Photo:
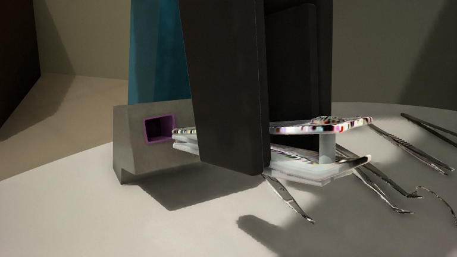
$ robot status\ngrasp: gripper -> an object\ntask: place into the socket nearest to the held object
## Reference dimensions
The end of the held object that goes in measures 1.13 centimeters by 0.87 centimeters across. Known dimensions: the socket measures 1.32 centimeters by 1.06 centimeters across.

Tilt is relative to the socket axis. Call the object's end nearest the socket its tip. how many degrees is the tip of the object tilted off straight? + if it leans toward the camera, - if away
+6°
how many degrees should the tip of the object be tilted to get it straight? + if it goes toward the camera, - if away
-6°
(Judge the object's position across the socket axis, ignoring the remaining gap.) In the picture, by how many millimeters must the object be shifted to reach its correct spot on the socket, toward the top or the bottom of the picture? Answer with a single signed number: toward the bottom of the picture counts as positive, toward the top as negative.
-3 mm
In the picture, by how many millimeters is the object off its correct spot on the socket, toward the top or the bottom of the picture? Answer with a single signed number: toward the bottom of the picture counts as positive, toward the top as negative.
+3 mm
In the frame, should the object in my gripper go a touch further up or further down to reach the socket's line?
up
